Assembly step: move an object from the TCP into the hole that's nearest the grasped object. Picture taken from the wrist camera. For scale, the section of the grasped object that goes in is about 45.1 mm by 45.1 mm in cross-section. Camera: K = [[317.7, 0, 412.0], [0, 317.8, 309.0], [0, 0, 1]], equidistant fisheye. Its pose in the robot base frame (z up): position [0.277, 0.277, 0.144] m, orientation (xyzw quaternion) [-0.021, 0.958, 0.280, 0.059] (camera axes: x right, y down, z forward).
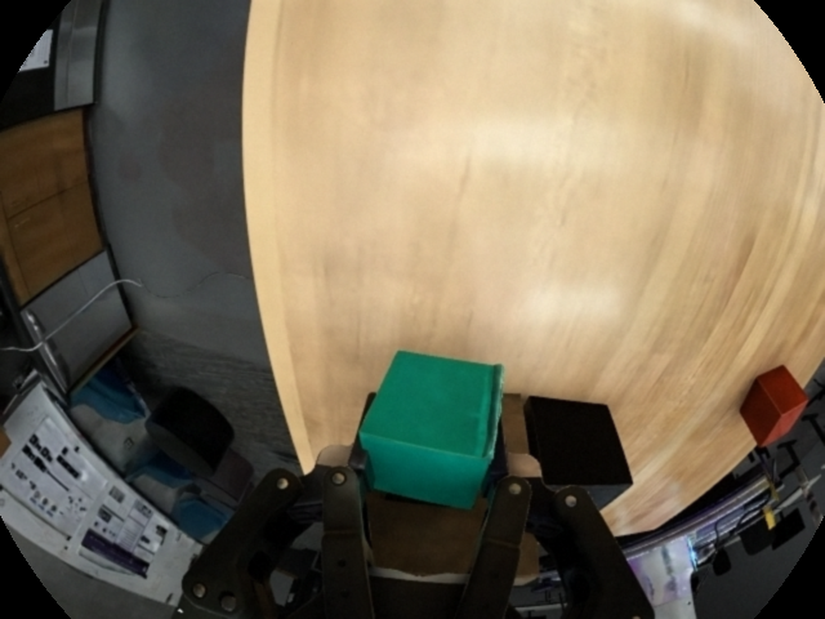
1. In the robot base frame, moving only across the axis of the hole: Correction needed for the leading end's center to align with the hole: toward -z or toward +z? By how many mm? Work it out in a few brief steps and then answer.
Move to the right ≈ -0.3 mm, along [-1.00, 0.00, 0.01]
Move further from the camera ≈ 8.2 mm, along [-0.01, 0.00, -1.00]
z: -0.3 × 0.01 + 8.2 × -1.0 = -8.2 mm
=> 8.2 mm -z
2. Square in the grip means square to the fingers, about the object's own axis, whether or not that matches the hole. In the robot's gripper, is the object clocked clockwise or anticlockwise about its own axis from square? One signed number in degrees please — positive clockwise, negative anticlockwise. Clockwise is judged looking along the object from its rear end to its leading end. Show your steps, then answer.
Across its leading end, its midline runs from [387, 448] to [481, 467]
Square in the fingers, that would run from [385, 454] to [481, 460]
So it's rolled about 10° clockwise
=> 10
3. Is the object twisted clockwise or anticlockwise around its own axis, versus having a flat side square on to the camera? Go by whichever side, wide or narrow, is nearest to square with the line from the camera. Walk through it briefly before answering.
Across its leading end, its midline runs from [387, 448] to [481, 467]
Square to the camera, that would run from [385, 453] to [481, 461]
So it's rolled about 8° clockwise
=> clockwise
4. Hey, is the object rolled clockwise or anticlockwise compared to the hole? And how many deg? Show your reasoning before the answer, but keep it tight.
Across its leading end, its midline runs from [387, 448] to [481, 467]
Matched to the hole, that would run from [385, 453] to [481, 461]
So it's rolled about 8° clockwise
=> 8° clockwise
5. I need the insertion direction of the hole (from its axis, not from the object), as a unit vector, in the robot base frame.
[0.00, 1.00, 0.00]
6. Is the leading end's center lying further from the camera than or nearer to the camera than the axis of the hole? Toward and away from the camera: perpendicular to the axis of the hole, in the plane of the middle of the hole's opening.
nearer
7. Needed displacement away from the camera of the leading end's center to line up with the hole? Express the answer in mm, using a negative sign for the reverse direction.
8.2
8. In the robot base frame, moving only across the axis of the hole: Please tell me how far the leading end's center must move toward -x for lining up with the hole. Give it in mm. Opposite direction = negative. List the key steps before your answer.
Move to the right ≈ -0.3 mm, along [-1.00, 0.00, 0.01]
Move further from the camera ≈ 8.2 mm, along [-0.01, 0.00, -1.00]
x: -0.3 × -1.0 + 8.2 × -0.01 = 0.2 mm
=> -0.2
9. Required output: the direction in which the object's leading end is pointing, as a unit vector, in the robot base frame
[-0.01, 1.00, -0.01]
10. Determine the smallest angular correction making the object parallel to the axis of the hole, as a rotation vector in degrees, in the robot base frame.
[0, 0, -1]
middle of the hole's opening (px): [432, 465]
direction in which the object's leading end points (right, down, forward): [0.00, 0.84, 0.54]
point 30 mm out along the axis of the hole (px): [435, 433]
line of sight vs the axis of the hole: 30°
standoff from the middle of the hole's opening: 20.9 mm
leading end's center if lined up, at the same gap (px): [434, 444]
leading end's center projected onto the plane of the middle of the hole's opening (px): [431, 478]
